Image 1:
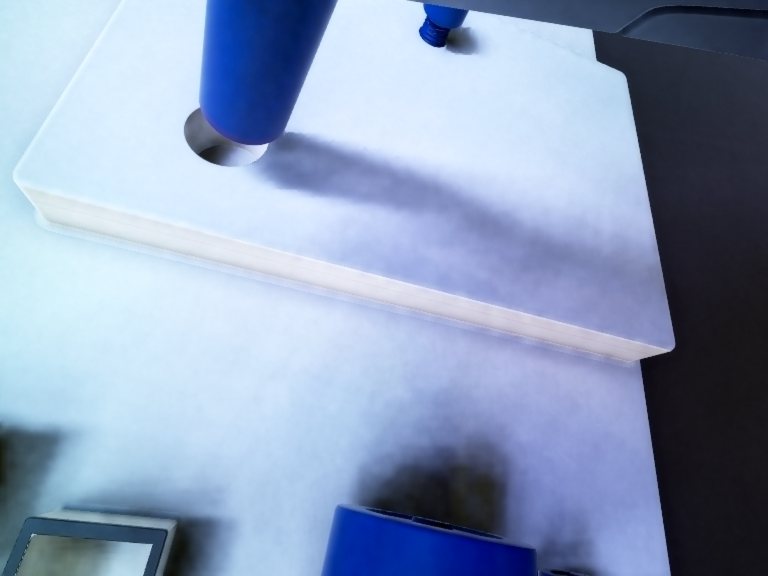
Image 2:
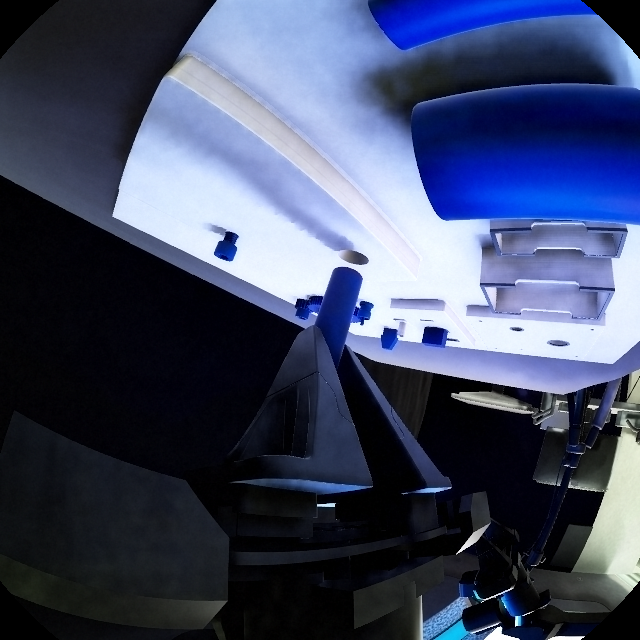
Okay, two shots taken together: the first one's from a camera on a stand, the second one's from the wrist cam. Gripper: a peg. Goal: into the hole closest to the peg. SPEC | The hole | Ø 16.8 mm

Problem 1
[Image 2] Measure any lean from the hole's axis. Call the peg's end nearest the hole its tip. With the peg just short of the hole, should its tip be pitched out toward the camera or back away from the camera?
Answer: Out toward the camera

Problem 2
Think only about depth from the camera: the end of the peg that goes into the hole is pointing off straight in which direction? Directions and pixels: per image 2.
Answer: Away from the camera

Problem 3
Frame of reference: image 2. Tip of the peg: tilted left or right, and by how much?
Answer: Right by 2°

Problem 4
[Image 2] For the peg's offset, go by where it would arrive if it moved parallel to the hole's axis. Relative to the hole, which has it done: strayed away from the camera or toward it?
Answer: toward

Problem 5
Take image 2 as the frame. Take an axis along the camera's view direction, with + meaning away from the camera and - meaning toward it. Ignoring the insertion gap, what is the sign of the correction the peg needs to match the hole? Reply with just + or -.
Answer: +

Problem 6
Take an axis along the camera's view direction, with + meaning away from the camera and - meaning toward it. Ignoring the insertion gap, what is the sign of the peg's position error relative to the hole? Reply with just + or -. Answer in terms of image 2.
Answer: -
